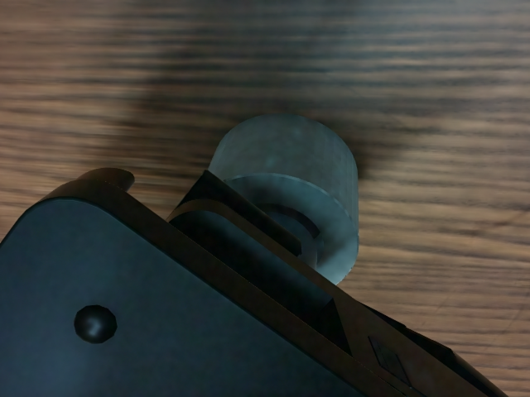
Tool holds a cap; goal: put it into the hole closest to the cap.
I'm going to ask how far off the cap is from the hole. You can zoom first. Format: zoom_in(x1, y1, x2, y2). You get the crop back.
zoom_in(180, 150, 410, 380)
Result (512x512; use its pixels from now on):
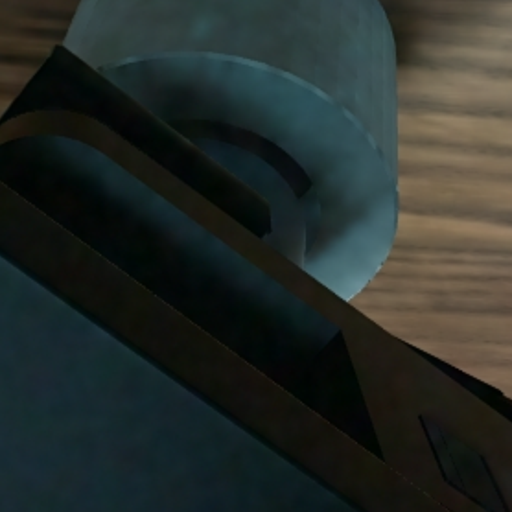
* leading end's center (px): [198, 230]
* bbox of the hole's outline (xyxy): [89, 119, 320, 290]
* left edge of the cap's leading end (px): [95, 210]
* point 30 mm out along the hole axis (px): [173, 364]
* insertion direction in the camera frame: [0.14, -0.62, 0.77]
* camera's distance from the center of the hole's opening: 16.6 cm
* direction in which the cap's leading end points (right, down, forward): [0.13, -0.46, 0.88]
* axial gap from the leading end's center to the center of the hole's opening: 6.3 mm
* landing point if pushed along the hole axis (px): [204, 202]
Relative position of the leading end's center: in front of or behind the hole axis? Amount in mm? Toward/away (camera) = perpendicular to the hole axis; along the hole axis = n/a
1.8 mm in front
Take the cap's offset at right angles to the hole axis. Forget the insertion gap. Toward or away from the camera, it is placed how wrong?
Too much toward the camera
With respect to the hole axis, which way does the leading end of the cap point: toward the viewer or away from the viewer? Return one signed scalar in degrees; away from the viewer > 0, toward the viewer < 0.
11
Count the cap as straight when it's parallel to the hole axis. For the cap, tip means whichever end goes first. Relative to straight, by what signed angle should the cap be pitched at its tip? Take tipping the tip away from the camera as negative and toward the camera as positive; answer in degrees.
+11°
